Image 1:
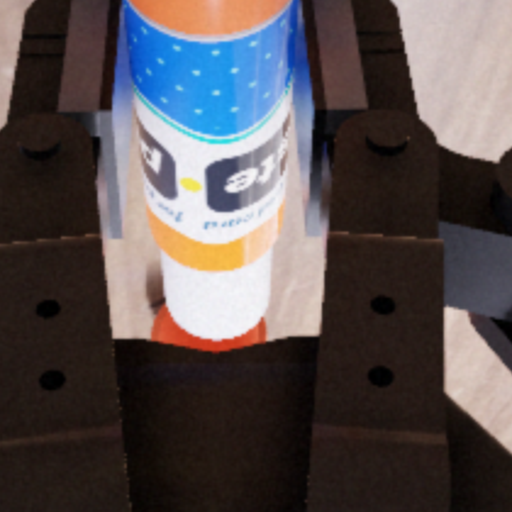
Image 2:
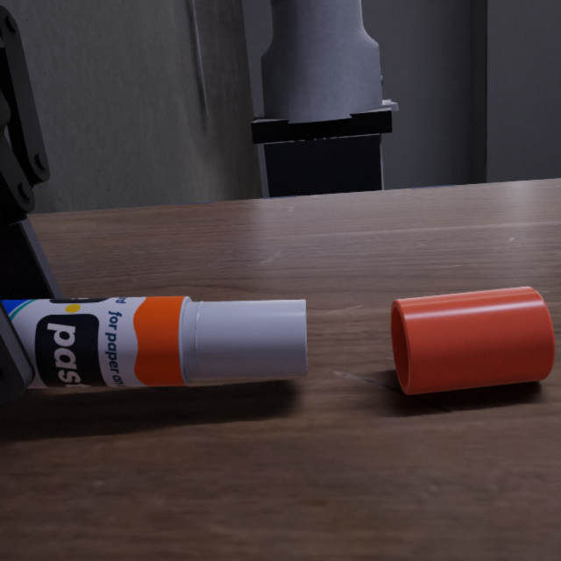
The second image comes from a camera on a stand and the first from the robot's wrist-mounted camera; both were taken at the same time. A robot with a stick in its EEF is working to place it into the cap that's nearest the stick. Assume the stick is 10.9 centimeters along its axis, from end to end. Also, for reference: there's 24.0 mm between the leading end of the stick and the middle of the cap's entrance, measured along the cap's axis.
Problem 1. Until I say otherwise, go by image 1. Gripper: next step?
Swing the stick's back end 3° left and 4° away from the camera, pivoting on its leading end. Move the stick 3 mm left and 4 mm away from the camera. Then push it straight in.
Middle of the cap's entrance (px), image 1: (208, 333)
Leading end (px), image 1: (217, 292)
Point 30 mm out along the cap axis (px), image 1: (197, 260)
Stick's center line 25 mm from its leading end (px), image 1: (215, 231)
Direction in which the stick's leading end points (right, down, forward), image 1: [0.01, 0.44, 0.90]
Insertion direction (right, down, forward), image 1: [0.07, 0.50, 0.86]
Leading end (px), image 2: (306, 338)
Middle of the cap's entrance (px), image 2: (399, 347)
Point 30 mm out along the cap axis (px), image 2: (286, 359)
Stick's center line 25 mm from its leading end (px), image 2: (213, 340)
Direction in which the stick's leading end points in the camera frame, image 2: [1.00, -0.02, -0.04]
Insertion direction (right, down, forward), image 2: [0.99, -0.11, -0.01]
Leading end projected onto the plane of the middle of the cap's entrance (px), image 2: (396, 328)
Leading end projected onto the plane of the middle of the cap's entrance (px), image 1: (224, 348)
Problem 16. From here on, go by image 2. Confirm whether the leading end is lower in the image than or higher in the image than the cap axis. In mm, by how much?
5 mm higher
